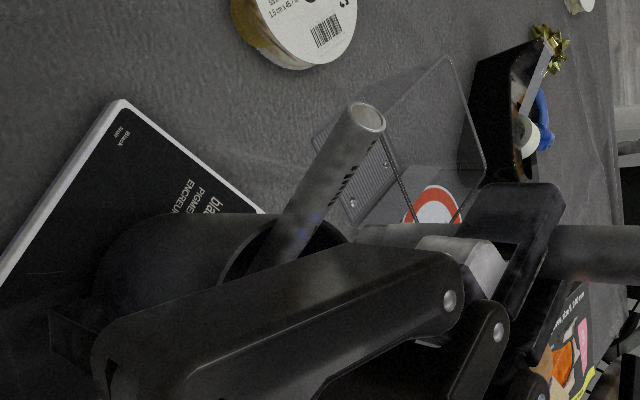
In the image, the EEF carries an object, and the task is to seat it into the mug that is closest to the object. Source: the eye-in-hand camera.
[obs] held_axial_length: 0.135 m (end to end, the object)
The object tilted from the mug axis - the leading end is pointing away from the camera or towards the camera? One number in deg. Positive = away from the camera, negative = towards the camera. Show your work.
Leading end at (354, 242)
50 mm back along its center line: (485, 248)
If it were straight, that would be at (491, 253)
The difference has a component of 6.3 px towards the camera
At about 1.77 px/mm, that's 6.3 / 1.77 = 3.6 mm
Its tail end leans asin(3.6 / 50) = 4° that way, so its leading end points away from the camera
Answer: 4
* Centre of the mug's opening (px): (298, 322)
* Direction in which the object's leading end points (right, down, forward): [-0.66, 0.03, 0.75]
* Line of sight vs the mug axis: 45°
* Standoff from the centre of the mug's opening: 26.7 mm
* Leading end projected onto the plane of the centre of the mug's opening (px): (300, 238)
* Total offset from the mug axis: 31.8 mm
